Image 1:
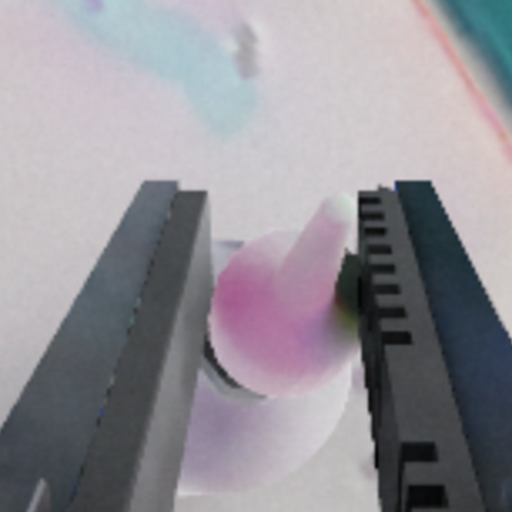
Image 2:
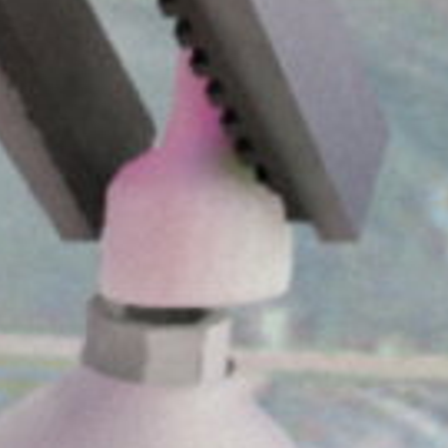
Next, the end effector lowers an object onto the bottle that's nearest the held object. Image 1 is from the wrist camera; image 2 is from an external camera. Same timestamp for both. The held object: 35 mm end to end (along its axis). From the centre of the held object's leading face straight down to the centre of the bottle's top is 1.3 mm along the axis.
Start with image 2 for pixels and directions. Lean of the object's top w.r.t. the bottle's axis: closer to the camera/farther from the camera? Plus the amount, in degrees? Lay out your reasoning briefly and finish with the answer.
Leading end at (193, 297)
10 mm back along its center line: (197, 186)
If it were straight, that would be at (202, 188)
The difference has a component of 2.6 px farther from the camera
At about 3.3 px/mm, that's 2.6 / 3.3 = 0.8 mm
Its top leans asin(0.8 / 10) = 5° that way, so its leading end points closer to the camera
Answer: 5° farther
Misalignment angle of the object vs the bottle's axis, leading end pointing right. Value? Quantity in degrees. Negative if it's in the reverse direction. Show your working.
Leading end at (193, 297)
10 mm back along its center line: (197, 186)
If it were straight, that would be at (202, 188)
The difference has a component of 4.9 px left
At about 11.39 px/mm, that's 4.9 / 11.39 = 0.4 mm
Its top leans asin(0.4 / 10) = 2° that way, so its leading end points right
Answer: 2
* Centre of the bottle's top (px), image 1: (256, 337)
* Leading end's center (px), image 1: (282, 326)
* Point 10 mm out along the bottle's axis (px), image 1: (271, 318)
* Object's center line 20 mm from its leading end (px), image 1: (306, 268)
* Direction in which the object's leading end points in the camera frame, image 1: [-0.14, 0.22, 0.96]
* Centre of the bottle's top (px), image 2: (159, 308)
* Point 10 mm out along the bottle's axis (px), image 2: (168, 199)
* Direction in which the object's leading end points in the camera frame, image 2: [-0.03, 0.97, 0.22]
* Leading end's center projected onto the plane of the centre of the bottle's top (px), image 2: (191, 310)
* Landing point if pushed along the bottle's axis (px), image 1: (280, 328)
